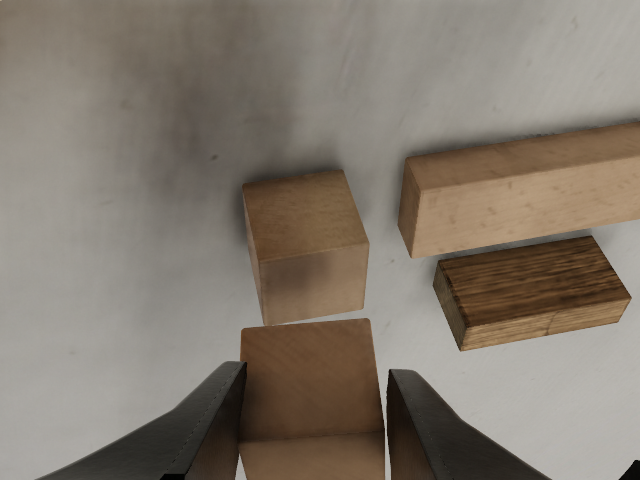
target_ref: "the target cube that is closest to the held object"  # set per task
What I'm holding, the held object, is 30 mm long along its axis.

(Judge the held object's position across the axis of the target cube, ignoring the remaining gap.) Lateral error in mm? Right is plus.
-6.0 mm
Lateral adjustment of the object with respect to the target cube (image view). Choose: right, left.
Right
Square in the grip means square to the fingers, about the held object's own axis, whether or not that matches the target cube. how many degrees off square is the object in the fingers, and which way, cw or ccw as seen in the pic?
5° ccw
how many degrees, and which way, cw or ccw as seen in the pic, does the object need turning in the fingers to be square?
5° cw
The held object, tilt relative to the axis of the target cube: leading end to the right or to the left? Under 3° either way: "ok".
right
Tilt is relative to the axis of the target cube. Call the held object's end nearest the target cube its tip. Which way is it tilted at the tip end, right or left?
right
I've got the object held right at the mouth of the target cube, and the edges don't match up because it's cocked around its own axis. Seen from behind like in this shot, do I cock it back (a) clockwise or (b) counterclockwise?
a
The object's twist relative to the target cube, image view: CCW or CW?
CCW
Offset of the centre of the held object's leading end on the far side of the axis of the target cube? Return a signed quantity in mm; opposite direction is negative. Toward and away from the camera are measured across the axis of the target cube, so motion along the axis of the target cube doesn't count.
-7.4
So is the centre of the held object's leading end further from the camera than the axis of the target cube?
no
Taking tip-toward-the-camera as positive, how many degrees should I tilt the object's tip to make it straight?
7 degrees
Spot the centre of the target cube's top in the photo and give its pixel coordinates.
x=315, y=288
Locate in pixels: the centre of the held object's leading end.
x=310, y=361
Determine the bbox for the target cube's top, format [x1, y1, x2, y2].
[257, 243, 371, 328]
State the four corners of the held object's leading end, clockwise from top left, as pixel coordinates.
x=240, y=326, x=370, y=315, x=372, y=392, x=256, y=401
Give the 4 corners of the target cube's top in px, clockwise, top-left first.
x=257, y=262, x=371, y=243, x=364, y=310, x=263, y=328
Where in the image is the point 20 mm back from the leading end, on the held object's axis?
x=313, y=433
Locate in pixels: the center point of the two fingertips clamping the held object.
x=313, y=378
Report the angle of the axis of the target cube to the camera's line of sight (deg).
53
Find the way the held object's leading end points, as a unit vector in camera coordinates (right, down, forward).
[-0.05, -0.67, 0.74]
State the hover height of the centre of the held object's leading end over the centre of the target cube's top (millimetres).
26.5
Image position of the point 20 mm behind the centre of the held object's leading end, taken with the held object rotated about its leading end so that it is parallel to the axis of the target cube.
x=328, y=436
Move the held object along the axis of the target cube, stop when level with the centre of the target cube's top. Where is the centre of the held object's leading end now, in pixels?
x=289, y=277
